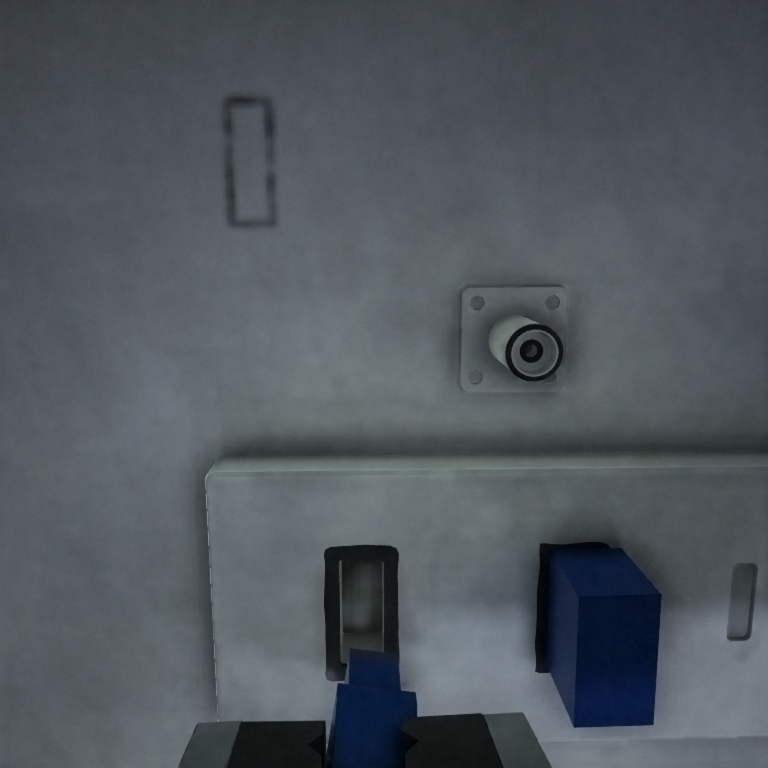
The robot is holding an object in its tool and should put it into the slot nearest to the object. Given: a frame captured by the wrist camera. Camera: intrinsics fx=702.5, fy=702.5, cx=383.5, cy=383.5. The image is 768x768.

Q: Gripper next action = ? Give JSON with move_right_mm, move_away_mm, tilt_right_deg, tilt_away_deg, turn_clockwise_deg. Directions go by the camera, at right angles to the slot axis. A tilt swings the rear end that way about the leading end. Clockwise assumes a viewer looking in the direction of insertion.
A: {"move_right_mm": -0.5, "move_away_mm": -1.8, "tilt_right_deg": 0, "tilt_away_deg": -1, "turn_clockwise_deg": -9}

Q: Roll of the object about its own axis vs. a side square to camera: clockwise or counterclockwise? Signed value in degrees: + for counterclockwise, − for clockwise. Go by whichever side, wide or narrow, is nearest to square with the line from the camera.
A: -9

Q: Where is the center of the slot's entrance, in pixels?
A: (361, 613)

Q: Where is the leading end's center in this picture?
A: (363, 710)

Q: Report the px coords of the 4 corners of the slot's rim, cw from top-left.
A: (338, 559), (383, 558), (384, 666), (340, 667)

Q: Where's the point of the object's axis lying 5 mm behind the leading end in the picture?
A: (363, 736)

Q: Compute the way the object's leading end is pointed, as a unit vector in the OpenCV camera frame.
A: [-0.03, -0.21, 0.98]

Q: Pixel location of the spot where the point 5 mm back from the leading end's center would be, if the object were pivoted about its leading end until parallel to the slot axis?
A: (363, 735)

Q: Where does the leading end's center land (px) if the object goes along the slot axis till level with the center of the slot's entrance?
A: (364, 623)
